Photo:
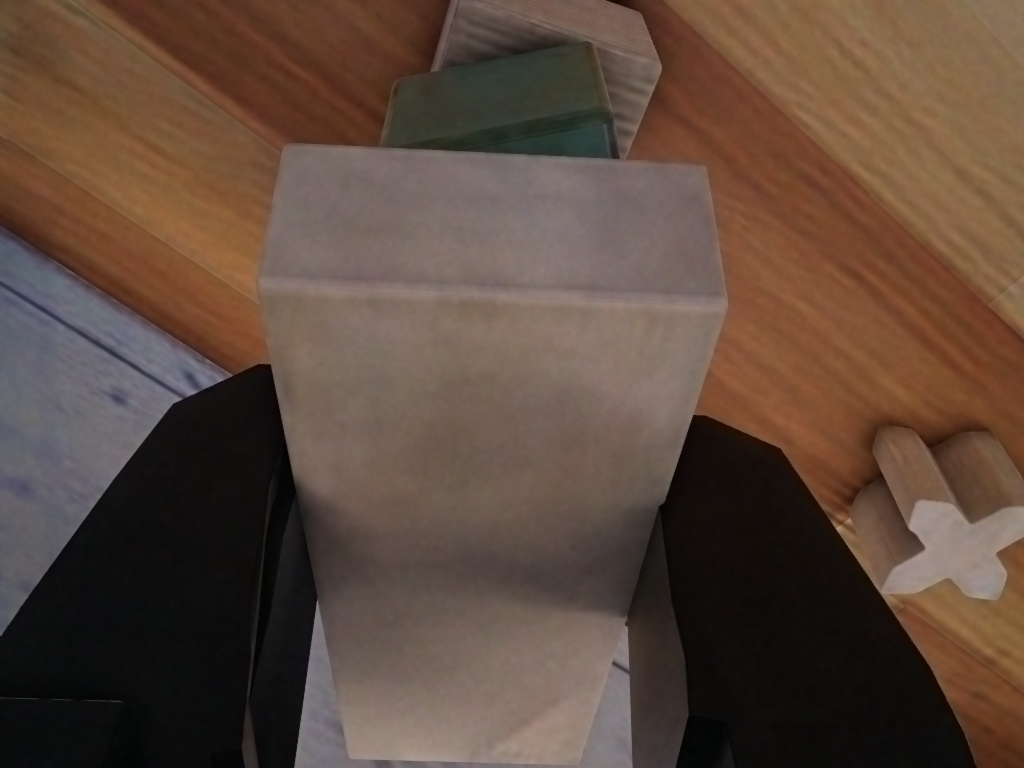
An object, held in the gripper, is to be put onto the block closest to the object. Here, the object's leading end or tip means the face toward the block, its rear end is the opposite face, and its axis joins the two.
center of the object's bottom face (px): x=477, y=487
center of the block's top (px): x=515, y=245
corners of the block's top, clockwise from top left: x=369, y=155, x=614, y=106, x=648, y=326, x=430, y=365
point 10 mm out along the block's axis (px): x=516, y=283
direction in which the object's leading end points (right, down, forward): [0.01, -0.80, 0.60]
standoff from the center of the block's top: 35 mm
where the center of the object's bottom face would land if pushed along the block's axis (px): x=482, y=314
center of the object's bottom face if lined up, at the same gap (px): x=520, y=407

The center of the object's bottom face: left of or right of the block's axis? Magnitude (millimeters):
4 mm left

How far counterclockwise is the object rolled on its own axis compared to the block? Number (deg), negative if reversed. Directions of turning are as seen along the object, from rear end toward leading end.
-15

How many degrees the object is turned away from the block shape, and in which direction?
15° clockwise

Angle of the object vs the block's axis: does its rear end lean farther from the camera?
yes

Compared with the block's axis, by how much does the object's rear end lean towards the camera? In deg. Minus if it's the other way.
-19

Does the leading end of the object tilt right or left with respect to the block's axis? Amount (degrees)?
1° right

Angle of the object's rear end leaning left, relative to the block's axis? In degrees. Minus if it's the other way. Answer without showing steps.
1

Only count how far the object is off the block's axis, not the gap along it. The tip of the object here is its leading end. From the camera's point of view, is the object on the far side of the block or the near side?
The far side

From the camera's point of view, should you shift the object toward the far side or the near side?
The near side
